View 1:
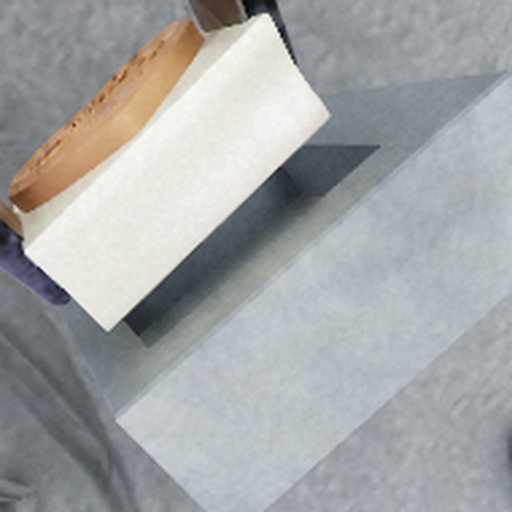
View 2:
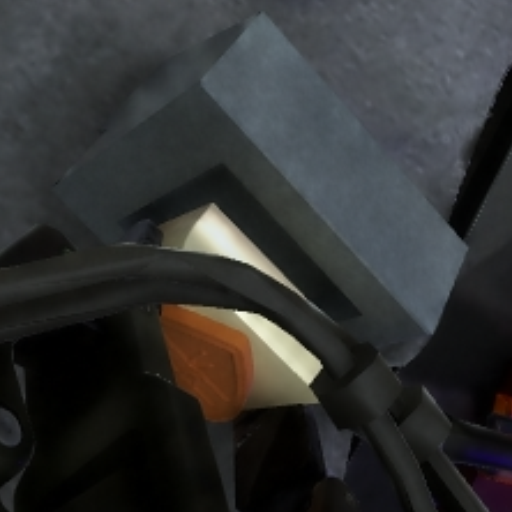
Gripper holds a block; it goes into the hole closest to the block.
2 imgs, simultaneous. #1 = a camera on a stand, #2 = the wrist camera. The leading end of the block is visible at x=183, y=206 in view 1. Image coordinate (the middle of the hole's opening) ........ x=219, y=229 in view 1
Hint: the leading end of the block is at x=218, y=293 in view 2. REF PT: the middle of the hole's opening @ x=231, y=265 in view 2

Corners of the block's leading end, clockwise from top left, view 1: x=76, y=270, x=239, y=110, x=332, y=116, x=108, y=333
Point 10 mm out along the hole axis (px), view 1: x=187, y=185
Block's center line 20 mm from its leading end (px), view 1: x=108, y=115
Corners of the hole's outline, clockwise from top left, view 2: x=115, y=222, x=222, y=161, x=363, y=315, x=238, y=348
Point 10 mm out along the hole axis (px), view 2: x=213, y=292
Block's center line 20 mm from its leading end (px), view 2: x=184, y=355
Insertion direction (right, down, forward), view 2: [0.48, -0.60, 0.64]
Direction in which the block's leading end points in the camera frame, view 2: [0.42, -0.64, 0.64]
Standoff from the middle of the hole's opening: 7 mm
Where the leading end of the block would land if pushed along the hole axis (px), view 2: x=230, y=274
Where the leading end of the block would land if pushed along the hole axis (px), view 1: x=205, y=236
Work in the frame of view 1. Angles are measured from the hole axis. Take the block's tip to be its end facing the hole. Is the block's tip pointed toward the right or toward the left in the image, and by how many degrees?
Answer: Toward the right, 4°
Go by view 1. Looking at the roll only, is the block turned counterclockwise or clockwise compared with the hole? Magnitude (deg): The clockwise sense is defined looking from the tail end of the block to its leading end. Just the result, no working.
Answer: Clockwise, 3 deg
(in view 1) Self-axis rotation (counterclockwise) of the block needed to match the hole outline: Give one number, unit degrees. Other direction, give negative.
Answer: 3
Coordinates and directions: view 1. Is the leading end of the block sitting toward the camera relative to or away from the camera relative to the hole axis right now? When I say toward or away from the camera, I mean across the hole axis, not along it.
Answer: Away
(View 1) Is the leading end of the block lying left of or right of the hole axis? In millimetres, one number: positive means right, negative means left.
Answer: -3
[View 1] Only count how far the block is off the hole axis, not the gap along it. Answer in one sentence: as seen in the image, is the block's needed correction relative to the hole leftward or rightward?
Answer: Its needed correction is rightward.
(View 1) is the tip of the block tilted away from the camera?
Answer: yes
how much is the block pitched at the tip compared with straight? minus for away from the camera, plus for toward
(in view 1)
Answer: -2°
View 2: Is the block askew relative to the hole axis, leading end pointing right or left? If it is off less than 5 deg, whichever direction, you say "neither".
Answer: neither
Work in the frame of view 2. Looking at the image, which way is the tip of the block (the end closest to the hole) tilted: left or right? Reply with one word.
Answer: left
